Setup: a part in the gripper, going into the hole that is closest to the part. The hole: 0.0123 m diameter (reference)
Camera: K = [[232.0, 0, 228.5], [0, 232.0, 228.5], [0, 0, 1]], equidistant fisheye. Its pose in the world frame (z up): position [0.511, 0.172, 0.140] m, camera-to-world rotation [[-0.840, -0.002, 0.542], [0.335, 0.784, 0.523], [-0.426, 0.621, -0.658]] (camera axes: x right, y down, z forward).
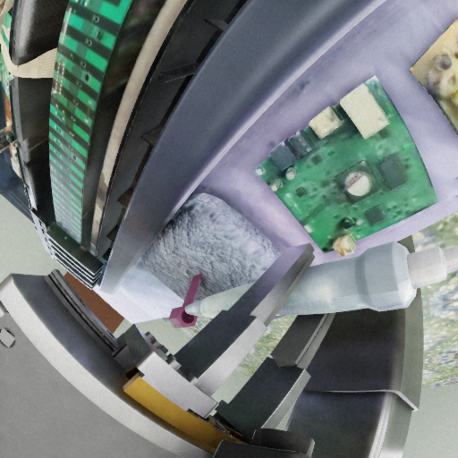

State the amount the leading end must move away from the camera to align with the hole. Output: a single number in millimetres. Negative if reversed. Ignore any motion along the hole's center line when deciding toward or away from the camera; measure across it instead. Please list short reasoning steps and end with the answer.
Leading end at (188, 309), hole at (187, 316)
Gap along the axis ≈ 0.7 mm
Pushed straight in, it lands at (188, 309)
Its miss has a component of 2.0 px farther from the camera
Scale that way ≈ 1.04 px/mm
Offset = 2.0 / 1.04 = 1.9 mm
Answer: -1.9

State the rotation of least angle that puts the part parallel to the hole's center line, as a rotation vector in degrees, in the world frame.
[1, -2, 3]

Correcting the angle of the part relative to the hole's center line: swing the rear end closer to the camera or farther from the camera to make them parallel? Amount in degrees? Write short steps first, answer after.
If it were straight, the part would be seen about 26° from end-on
It's seen about 27° from end-on
Its rear end leans 27 - 26 = 1° farther from the camera, so its leading end points closer to the camera
Answer: Closer, 1 deg

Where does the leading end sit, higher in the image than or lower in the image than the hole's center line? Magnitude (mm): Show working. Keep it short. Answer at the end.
Leading end at (188, 309), hole at (187, 316)
Gap along the axis ≈ 0.7 mm
Pushed straight in, it lands at (188, 309)
Its miss has a component of 6.6 px up in the image
Scale that way ≈ 1.15 px/mm
Offset = 6.6 / 1.15 = 5.7 mm
Answer: Higher, 5.7 mm

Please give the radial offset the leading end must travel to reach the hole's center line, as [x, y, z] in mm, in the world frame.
[-1.4, 2.5, 5.4]

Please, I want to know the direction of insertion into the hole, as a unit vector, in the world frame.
[0.88, 0.48, 0.00]

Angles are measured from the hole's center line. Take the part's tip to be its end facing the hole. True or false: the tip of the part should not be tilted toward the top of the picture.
True

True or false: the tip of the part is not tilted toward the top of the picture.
False
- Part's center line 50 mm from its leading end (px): (221, 307)
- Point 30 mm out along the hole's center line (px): (205, 313)
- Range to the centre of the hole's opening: 20.4 cm
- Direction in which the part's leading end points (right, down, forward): [-0.59, 0.32, 0.74]
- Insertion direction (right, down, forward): [-0.57, 0.38, 0.73]
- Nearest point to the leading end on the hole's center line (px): (188, 316)
